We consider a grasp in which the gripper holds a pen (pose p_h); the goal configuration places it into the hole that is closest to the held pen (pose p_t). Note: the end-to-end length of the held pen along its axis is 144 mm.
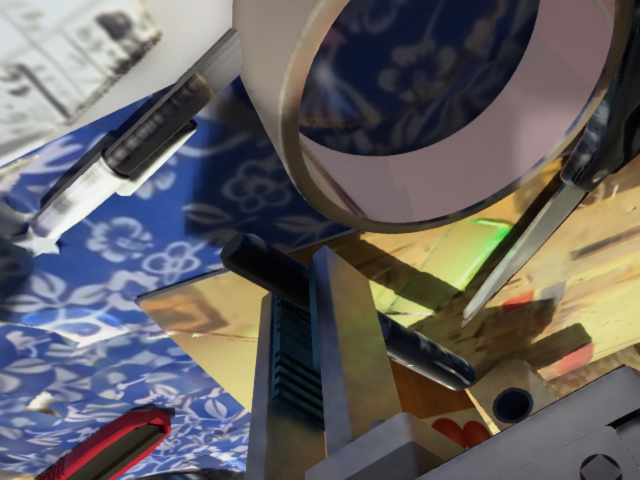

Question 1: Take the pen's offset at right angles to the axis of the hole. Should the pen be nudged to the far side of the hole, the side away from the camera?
Yes

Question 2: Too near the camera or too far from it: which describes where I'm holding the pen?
Too near the camera.

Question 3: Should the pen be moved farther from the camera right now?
Yes

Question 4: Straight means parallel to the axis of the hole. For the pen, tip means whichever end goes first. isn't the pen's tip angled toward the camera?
yes

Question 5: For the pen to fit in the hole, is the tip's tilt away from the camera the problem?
No

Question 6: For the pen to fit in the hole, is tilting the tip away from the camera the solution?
Yes
